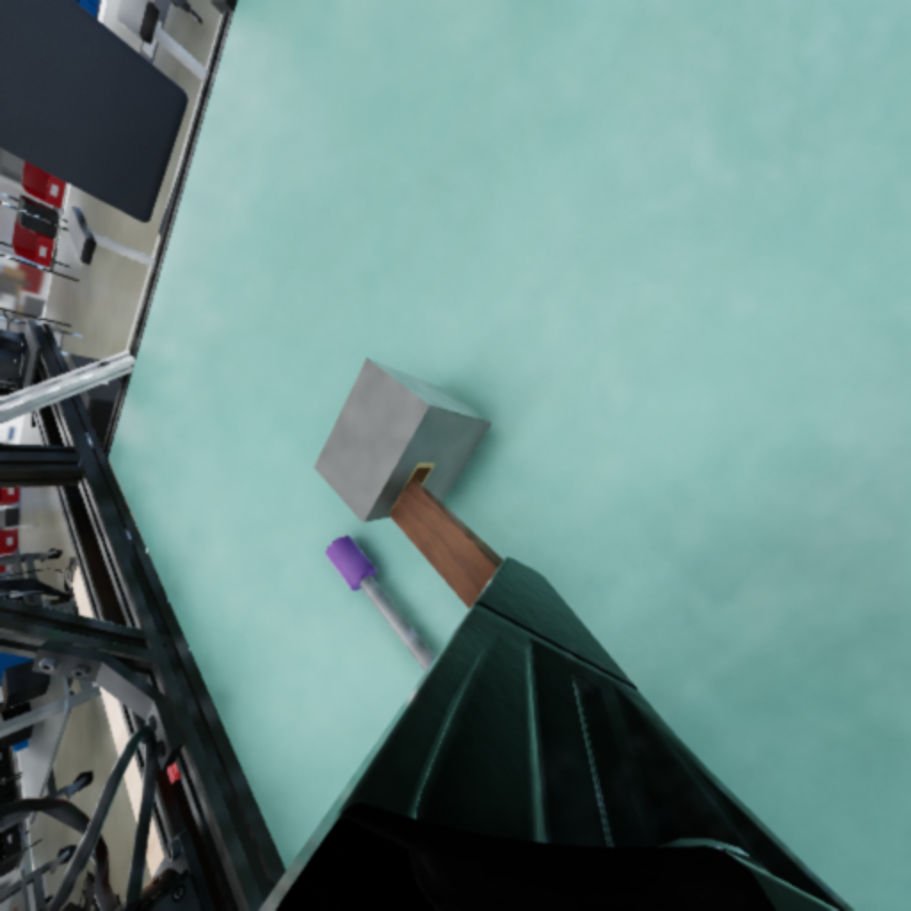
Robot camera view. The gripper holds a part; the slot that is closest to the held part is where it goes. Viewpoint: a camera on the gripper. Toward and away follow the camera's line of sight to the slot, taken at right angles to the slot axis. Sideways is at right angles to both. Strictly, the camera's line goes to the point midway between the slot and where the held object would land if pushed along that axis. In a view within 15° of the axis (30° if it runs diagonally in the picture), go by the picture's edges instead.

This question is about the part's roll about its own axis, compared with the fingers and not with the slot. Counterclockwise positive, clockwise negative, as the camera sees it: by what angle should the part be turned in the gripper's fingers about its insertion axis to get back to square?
9.9°
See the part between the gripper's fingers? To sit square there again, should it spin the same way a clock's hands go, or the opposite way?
It should spin the opposite way to a clock's hands, by 9.9°.
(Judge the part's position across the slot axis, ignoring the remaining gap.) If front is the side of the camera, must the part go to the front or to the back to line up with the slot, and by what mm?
To the back, 4 mm.
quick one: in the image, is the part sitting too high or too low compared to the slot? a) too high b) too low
b
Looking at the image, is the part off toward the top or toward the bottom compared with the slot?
It's off toward the bottom of the image.
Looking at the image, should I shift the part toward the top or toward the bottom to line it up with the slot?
Shift it toward the top of the image.
